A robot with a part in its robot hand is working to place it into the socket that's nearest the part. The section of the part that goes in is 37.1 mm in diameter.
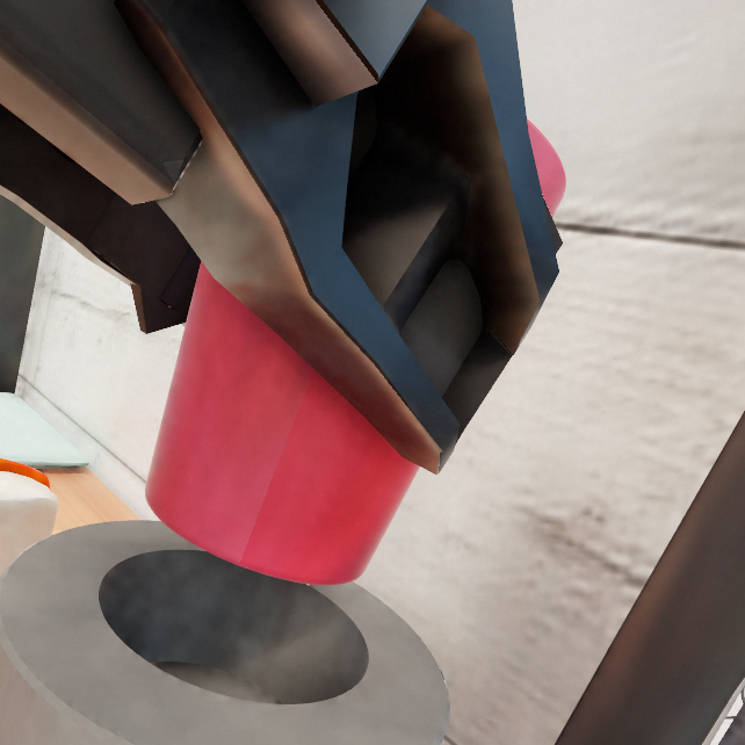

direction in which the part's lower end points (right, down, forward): [-0.36, 0.91, 0.22]
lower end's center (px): (255, 530)
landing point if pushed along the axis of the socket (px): (231, 606)
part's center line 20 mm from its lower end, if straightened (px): (297, 400)
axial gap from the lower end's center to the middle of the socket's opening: 12.8 mm
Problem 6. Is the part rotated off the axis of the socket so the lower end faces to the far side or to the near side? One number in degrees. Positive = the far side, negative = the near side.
-2
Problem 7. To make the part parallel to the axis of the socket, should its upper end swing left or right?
left
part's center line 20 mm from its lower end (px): (304, 403)
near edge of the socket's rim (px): (215, 692)
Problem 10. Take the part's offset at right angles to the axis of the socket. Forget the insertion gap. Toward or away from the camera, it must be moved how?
Toward the camera
